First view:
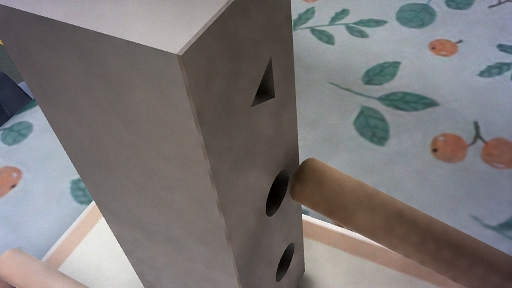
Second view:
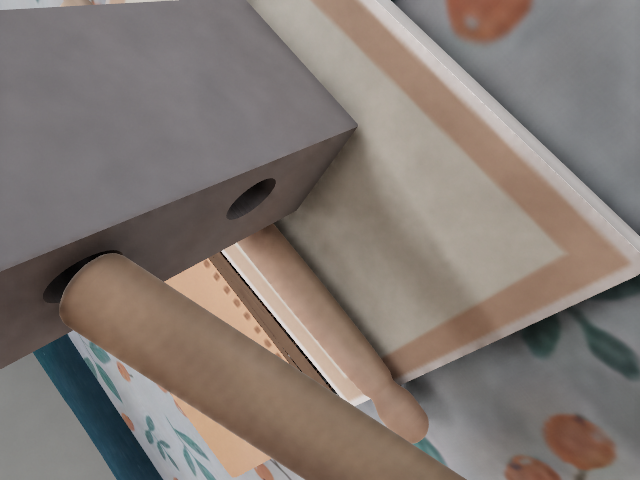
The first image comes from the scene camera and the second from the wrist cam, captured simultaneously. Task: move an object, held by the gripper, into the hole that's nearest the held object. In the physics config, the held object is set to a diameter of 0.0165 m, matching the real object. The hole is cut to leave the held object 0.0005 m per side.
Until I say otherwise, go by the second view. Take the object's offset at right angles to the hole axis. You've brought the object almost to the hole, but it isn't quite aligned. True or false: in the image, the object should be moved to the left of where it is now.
False

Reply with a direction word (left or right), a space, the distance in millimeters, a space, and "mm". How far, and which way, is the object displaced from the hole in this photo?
left 1.2 mm

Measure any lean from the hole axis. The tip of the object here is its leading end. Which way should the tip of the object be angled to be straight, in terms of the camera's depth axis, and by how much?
Away from the camera, 2°

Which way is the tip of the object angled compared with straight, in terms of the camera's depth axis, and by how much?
Toward the camera, 2°

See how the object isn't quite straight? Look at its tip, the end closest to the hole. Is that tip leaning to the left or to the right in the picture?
Left

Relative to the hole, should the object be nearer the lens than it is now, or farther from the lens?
Farther

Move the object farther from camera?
Yes

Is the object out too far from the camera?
No
